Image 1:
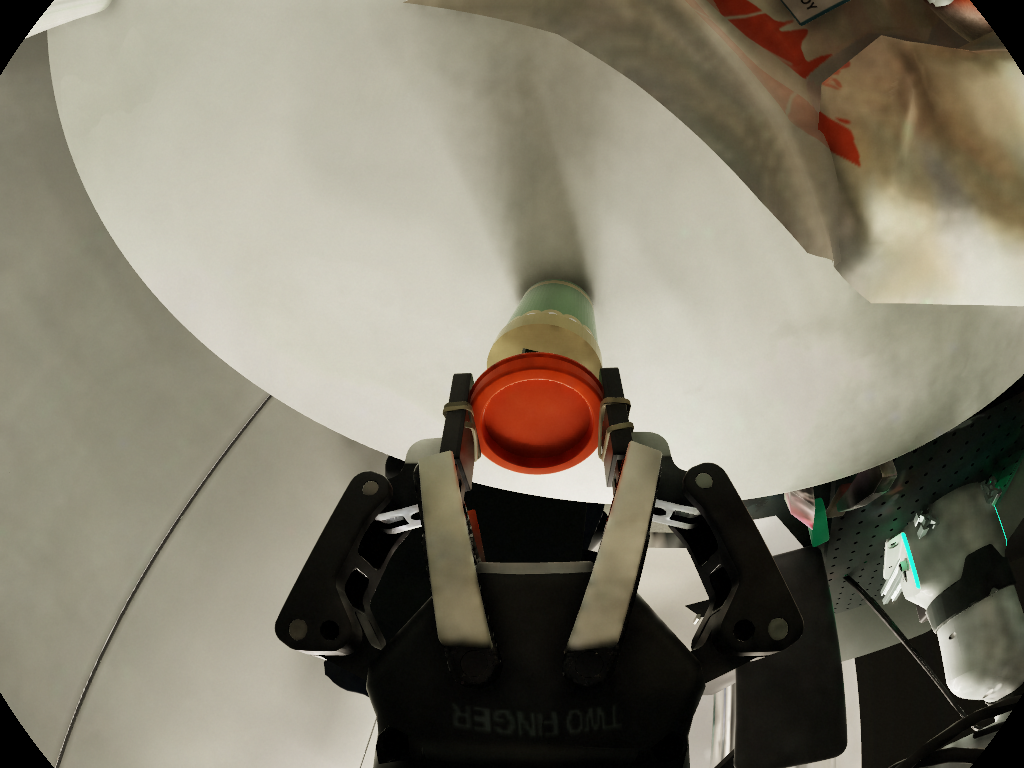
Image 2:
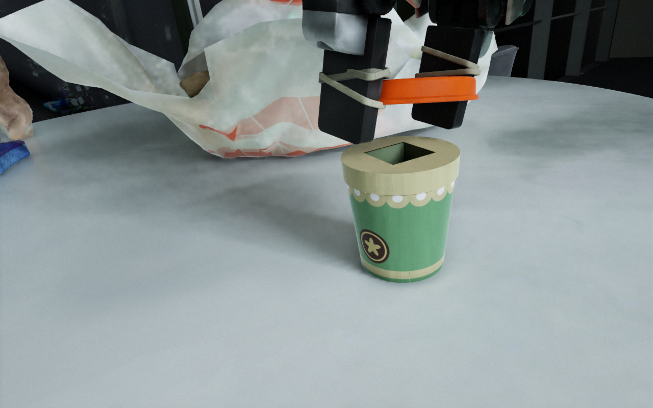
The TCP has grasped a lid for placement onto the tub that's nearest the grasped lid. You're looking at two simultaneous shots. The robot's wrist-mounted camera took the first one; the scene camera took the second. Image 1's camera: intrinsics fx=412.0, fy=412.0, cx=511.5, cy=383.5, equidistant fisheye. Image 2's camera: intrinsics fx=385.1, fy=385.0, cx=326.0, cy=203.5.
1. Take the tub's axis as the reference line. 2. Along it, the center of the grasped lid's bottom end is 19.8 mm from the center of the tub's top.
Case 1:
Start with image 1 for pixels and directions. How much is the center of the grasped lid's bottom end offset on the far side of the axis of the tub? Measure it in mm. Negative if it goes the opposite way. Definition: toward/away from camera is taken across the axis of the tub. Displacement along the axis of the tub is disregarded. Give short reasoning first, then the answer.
Image 1: leading end at (537, 414), tub at (543, 374)
Image 2: leading end at (404, 102), tub at (398, 152)
Let g be the gap along the axis, d the offset away from image 1's camera, and s the offset to the right in image 1
s ≈ 0.7 mm
In image 1 it looks 14.7 mm out along the axis: 0.62 g + 0.78 d = 14.7
In image 2 it looks 18.2 mm out along the axis: 0.95 g - 0.25 d + 0.19 s = 18.2
Solving: g = 19.8 mm, d = 3.1 mm
Answer: +3.1
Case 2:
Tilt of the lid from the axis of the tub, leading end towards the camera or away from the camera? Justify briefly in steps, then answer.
Leading end at (537, 414)
10 mm back along its center line: (537, 431)
If it were straight, that would be at (533, 433)
The difference has a component of 2.5 px towards the camera
At about 1.98 px/mm, that's 2.5 / 1.98 = 1.3 mm
Its rear end leans asin(1.3 / 10) = 7° that way, so its leading end points away from the camera
Answer: away
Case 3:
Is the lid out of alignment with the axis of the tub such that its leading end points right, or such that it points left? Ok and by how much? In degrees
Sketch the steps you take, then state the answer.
Leading end at (537, 414)
10 mm back along its center line: (537, 431)
If it were straight, that would be at (533, 433)
The difference has a component of 3.9 px right
At about 2.89 px/mm, that's 3.9 / 2.89 = 1.3 mm
Its rear end leans asin(1.3 / 10) = 7° that way, so its leading end points left
Answer: 7° left
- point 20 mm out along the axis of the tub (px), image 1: (536, 408)
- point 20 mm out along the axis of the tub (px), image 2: (397, 101)
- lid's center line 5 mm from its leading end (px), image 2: (404, 88)
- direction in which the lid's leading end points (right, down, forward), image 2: [0.05, 0.97, 0.26]
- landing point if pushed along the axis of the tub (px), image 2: (405, 153)
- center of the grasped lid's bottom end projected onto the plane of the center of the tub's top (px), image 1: (544, 380)
